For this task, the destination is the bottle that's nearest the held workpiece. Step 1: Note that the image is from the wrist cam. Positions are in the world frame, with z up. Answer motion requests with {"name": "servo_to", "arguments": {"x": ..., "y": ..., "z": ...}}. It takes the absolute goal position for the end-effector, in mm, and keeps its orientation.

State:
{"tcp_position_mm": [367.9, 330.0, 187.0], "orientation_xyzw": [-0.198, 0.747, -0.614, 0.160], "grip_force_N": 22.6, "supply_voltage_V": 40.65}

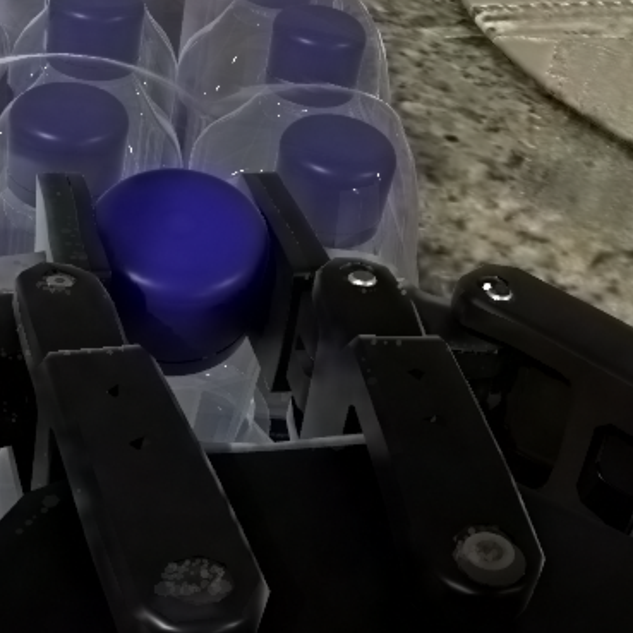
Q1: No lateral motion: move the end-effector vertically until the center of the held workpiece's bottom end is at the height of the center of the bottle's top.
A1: {"name": "servo_to", "arguments": {"x": 367.9, "y": 330.0, "z": 182.4}}
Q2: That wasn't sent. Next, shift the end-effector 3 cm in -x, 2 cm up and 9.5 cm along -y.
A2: {"name": "servo_to", "arguments": {"x": 337.9, "y": 235.0, "z": 207.0}}
